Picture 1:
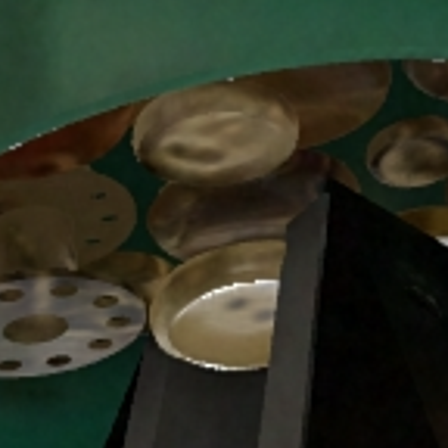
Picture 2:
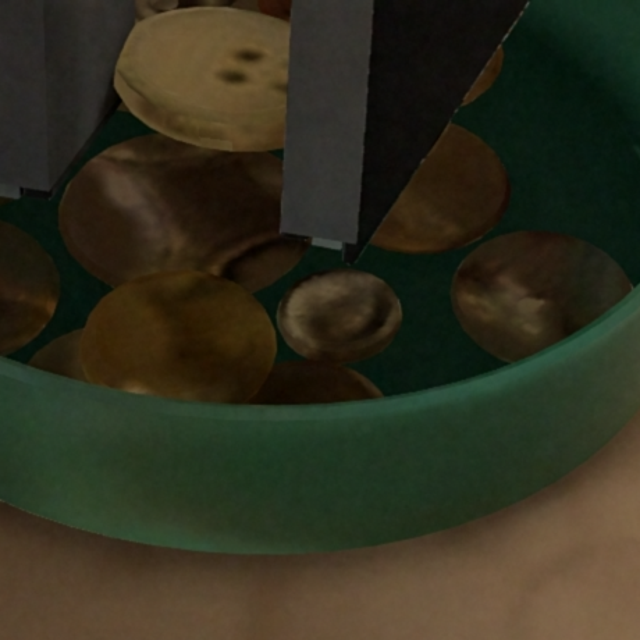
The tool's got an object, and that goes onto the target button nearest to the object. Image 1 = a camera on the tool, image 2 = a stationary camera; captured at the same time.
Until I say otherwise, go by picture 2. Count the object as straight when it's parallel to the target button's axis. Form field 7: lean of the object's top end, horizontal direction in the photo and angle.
Right, 2°
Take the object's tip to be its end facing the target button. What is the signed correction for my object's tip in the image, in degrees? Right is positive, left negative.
2°
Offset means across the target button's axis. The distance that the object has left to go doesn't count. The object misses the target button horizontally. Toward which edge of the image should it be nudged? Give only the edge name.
left
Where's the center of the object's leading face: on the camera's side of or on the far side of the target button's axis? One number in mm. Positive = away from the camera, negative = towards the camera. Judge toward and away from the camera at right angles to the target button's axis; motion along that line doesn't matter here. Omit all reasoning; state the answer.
+3.7
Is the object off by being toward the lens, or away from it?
Away from the lens, 3.7 mm.
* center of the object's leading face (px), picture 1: x=252, y=286
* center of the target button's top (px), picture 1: x=256, y=219
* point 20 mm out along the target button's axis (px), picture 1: x=286, y=409
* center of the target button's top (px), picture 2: x=188, y=206
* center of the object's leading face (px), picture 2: x=231, y=98
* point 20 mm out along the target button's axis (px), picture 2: x=172, y=34
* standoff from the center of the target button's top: 9.9 mm
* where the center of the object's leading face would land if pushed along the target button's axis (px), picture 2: x=236, y=178
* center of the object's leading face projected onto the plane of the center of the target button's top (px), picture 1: x=238, y=194
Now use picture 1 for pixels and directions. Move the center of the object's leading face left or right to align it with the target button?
right
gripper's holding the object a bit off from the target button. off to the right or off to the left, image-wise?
to the left
